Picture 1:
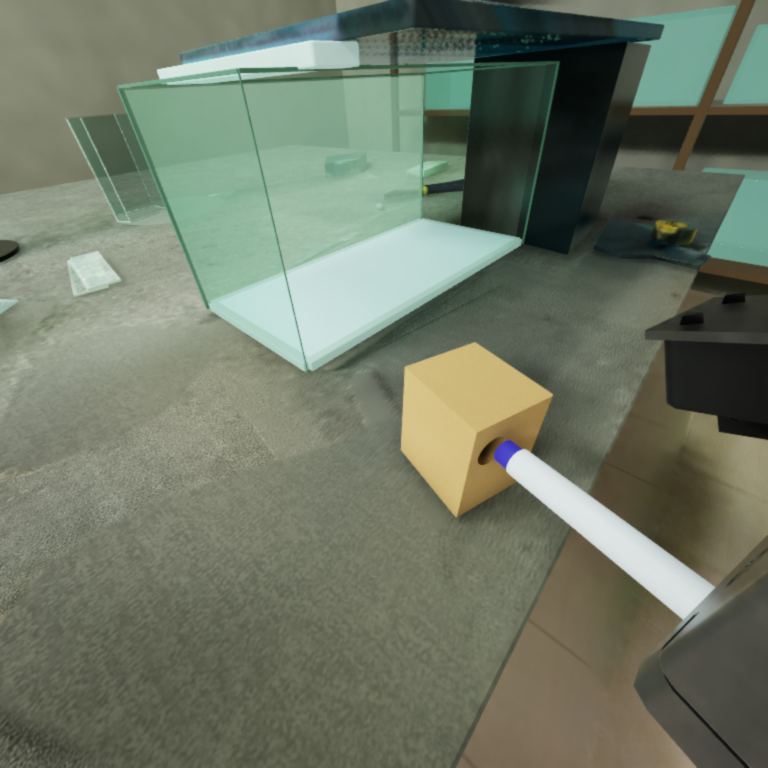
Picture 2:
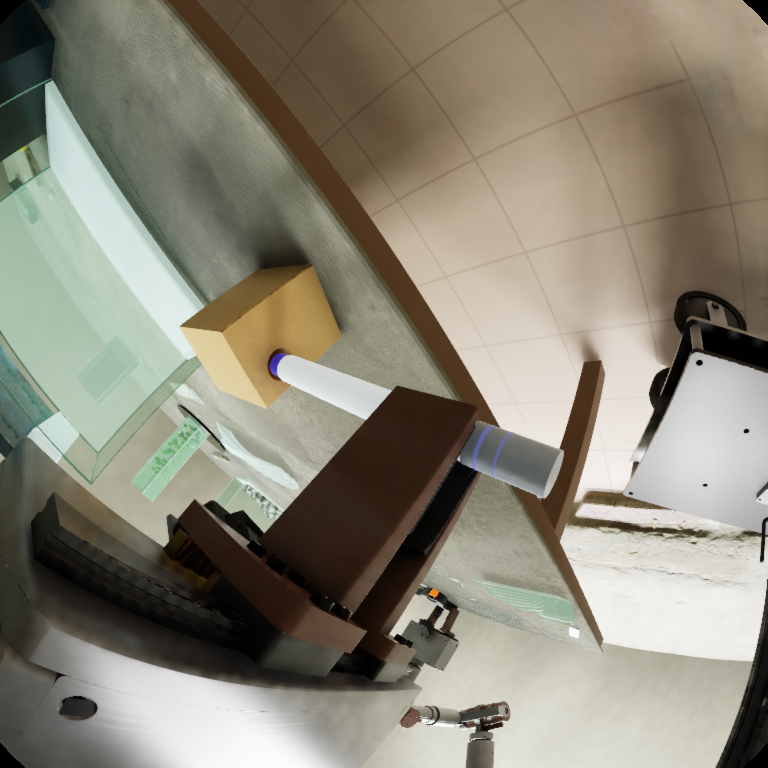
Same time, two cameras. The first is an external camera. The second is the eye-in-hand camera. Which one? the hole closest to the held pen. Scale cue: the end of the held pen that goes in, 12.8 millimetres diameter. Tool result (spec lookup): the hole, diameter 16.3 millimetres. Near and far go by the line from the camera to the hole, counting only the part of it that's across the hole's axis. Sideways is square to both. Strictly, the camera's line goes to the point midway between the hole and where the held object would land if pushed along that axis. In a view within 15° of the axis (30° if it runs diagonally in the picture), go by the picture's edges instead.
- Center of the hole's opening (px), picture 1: (491, 451)
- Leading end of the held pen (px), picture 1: (503, 450)
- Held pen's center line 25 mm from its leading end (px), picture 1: (551, 488)
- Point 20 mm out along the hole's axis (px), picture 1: (526, 483)
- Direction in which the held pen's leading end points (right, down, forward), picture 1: [-0.49, -0.45, 0.75]
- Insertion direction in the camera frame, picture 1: [-0.51, -0.54, 0.68]
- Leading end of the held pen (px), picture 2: (279, 364)
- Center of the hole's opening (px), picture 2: (281, 364)
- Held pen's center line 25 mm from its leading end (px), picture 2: (309, 377)
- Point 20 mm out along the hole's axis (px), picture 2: (307, 370)
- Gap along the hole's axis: 3.5 mm
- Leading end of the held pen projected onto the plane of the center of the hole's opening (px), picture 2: (275, 363)
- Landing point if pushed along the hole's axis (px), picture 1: (497, 445)
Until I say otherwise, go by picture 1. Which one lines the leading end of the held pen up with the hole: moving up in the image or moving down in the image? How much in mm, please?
3.5 mm down
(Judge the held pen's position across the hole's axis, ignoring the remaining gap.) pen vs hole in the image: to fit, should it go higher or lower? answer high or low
low
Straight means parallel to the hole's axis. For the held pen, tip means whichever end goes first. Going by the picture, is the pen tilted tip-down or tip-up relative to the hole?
tip-down
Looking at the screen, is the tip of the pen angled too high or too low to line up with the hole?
Too low
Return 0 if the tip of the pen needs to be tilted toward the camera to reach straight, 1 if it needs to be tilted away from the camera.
0
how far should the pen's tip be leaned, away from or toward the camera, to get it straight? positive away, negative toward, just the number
-5.7°
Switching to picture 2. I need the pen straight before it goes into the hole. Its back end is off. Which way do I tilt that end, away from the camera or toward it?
Away from the camera.
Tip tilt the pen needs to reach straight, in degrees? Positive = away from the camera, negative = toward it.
-3.8°
